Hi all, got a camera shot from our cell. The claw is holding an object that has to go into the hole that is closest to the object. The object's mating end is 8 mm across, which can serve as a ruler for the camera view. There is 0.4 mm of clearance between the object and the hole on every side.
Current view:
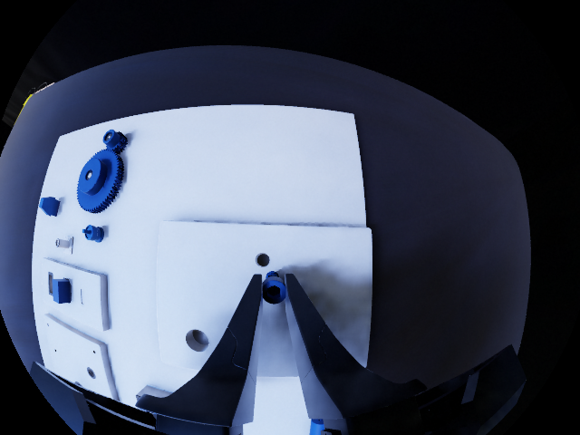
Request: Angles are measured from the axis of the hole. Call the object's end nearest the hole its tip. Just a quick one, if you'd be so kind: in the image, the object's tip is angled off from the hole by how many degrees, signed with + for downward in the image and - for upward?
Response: -12°
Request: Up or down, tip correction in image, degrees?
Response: Down 12°
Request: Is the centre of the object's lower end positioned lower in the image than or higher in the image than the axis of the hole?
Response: lower
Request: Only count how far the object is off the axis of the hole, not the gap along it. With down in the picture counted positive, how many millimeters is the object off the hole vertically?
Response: 11 mm
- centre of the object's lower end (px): [272, 276]
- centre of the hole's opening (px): [262, 259]
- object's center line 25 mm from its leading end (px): [273, 290]
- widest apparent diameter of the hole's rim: 14 px
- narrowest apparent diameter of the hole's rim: 14 px
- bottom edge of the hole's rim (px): [262, 267]
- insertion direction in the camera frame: [-0.09, 0.21, 0.97]
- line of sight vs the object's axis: 16 deg
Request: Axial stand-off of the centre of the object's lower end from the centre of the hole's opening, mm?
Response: Unclear from nearly end-on: about 0 to 9 mm. A look from the side would help.
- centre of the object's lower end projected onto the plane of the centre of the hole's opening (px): [272, 276]
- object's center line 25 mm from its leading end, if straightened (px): [272, 280]
